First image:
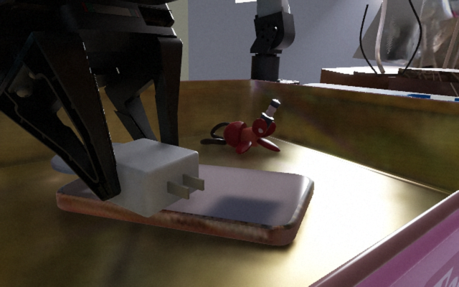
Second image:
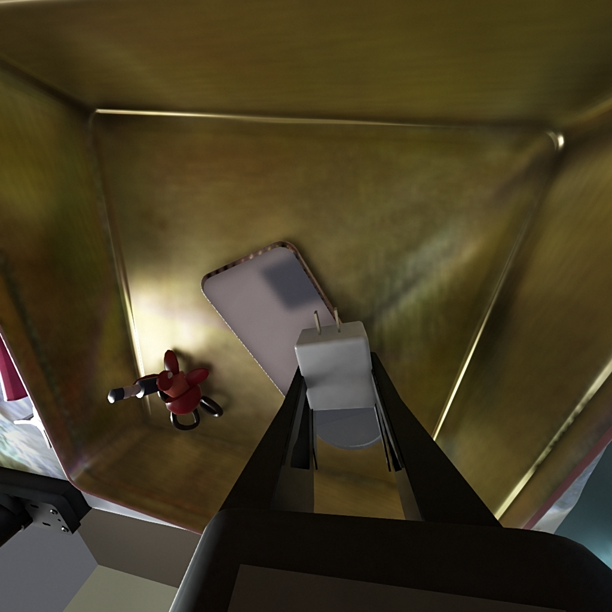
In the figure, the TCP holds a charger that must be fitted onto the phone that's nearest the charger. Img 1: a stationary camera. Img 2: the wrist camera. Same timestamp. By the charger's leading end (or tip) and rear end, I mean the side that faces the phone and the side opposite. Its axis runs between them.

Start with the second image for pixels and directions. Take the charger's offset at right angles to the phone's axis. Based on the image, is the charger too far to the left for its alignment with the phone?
No
